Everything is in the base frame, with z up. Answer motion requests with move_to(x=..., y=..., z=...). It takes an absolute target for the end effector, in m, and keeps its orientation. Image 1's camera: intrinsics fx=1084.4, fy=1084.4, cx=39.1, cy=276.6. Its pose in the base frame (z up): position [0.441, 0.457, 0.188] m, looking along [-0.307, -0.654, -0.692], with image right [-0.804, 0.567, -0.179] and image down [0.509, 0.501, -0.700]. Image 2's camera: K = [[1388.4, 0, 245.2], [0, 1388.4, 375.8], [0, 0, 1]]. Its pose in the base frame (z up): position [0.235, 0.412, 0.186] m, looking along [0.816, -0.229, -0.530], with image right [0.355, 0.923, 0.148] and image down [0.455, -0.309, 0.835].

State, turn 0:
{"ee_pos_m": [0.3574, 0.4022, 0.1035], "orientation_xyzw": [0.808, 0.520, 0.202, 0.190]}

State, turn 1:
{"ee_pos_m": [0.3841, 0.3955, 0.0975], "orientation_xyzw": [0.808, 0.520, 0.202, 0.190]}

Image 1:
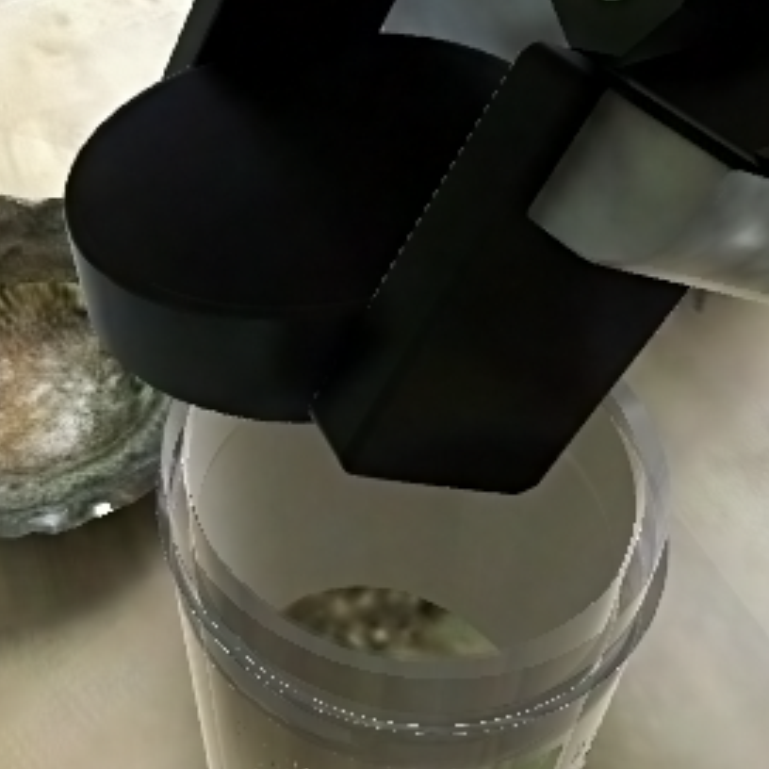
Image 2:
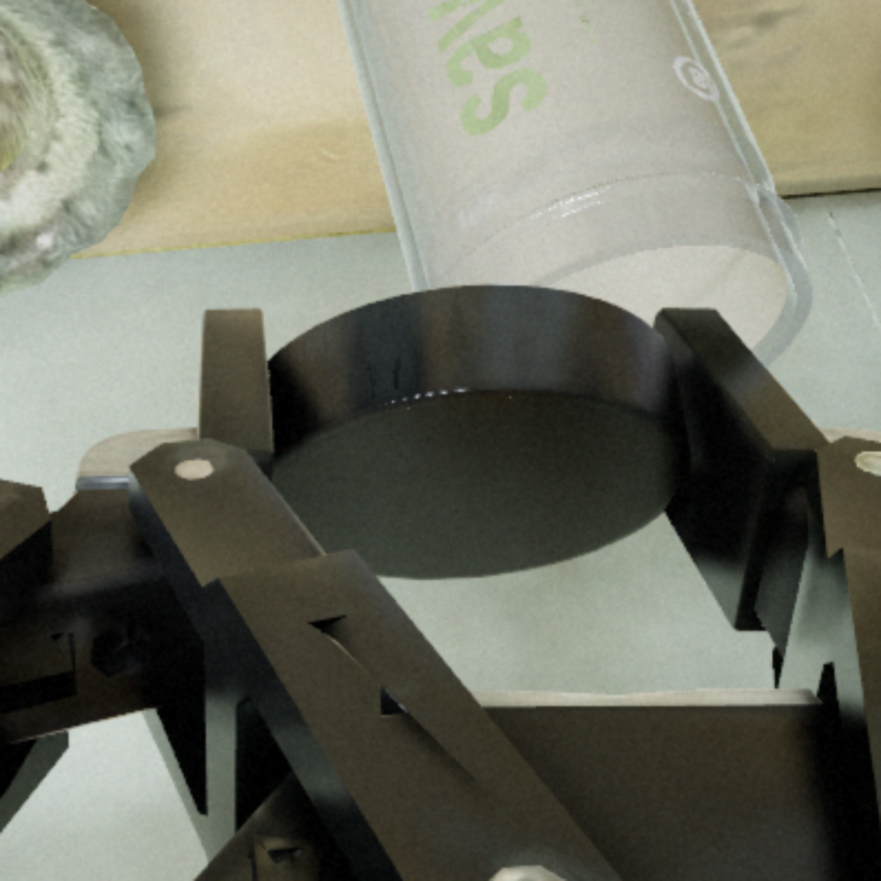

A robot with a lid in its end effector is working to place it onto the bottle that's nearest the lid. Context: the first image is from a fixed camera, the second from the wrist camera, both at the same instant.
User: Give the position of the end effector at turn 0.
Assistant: [0.3574, 0.4022, 0.1035]
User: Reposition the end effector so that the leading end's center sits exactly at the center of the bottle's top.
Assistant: move_to(x=0.3940, y=0.4164, z=0.0922)
